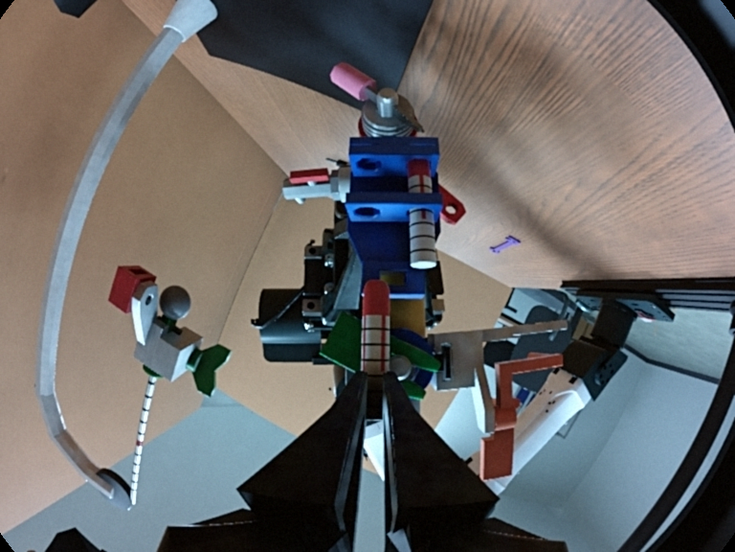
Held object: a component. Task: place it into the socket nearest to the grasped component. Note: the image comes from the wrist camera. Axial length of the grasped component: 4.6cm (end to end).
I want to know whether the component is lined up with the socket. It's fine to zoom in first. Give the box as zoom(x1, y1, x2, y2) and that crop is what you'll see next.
zoom(270, 190, 510, 430)
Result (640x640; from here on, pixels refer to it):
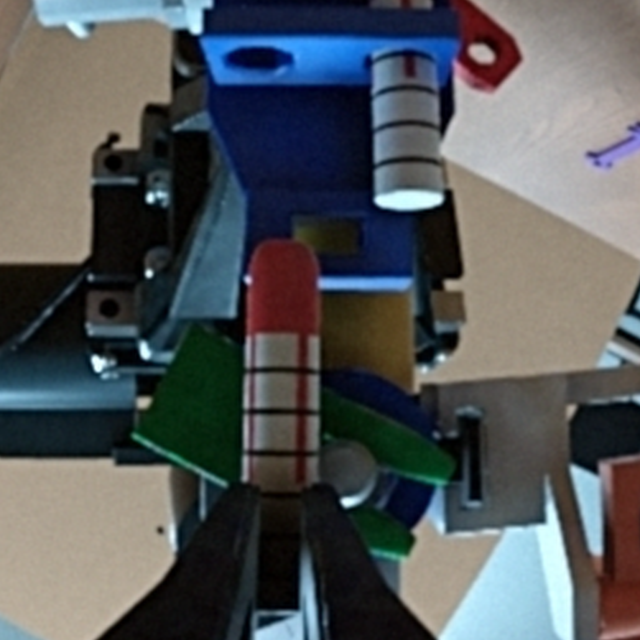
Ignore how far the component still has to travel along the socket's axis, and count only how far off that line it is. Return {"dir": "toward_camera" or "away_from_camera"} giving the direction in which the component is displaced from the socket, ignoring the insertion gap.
{"dir": "toward_camera"}
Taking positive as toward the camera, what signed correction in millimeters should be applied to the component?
-4.5 mm
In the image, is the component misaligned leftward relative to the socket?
No
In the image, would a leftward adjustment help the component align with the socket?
Yes
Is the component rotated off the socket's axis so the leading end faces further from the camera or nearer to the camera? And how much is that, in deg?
4° further
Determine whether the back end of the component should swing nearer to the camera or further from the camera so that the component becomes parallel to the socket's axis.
Further
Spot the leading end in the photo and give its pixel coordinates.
[284, 245]
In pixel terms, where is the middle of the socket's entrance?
[260, 60]
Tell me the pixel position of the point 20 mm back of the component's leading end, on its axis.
[281, 401]
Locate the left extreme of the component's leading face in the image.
[254, 244]
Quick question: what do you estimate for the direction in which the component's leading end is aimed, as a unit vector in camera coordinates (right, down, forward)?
[0.02, -0.97, 0.26]
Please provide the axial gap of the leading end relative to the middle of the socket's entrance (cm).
2.72
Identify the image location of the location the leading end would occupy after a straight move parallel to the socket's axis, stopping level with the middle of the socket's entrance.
[286, 48]
